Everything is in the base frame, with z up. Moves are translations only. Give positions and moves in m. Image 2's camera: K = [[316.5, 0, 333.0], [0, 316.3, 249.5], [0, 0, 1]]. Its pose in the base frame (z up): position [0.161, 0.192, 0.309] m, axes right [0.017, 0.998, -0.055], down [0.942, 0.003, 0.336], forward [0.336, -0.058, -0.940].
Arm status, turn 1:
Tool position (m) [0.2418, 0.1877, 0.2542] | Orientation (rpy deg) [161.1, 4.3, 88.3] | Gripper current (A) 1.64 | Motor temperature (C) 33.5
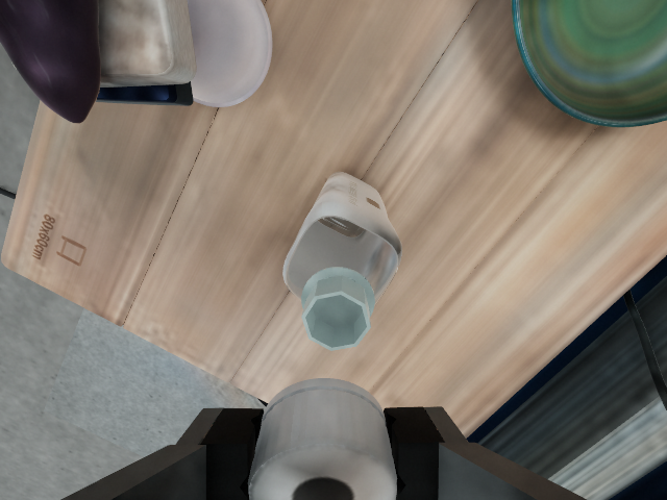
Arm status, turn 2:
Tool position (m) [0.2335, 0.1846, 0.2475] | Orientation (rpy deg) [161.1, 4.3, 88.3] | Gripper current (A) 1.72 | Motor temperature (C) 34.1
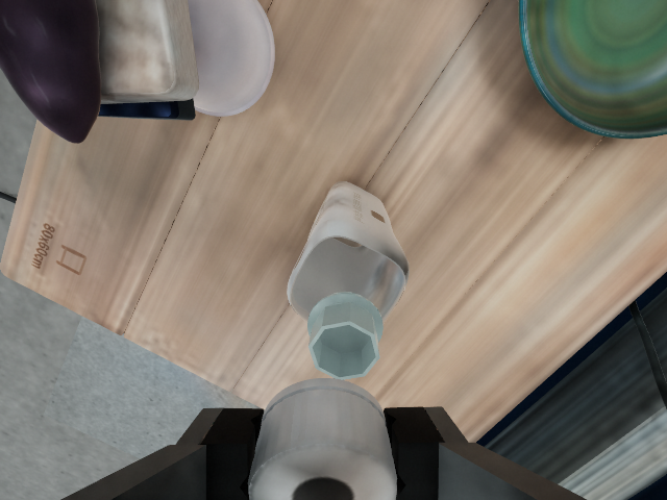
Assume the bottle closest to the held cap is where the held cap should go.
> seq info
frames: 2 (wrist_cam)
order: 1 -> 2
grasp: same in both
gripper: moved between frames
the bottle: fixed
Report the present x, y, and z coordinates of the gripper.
[0.2335, 0.1846, 0.2475]
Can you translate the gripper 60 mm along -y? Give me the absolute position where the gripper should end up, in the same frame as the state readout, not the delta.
[0.2335, 0.1246, 0.2475]
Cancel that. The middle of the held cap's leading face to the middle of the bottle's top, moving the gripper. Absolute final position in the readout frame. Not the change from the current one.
[0.2373, 0.1890, 0.2131]
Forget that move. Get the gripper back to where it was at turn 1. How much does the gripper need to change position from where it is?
[0.0083, 0.0031, 0.0067]
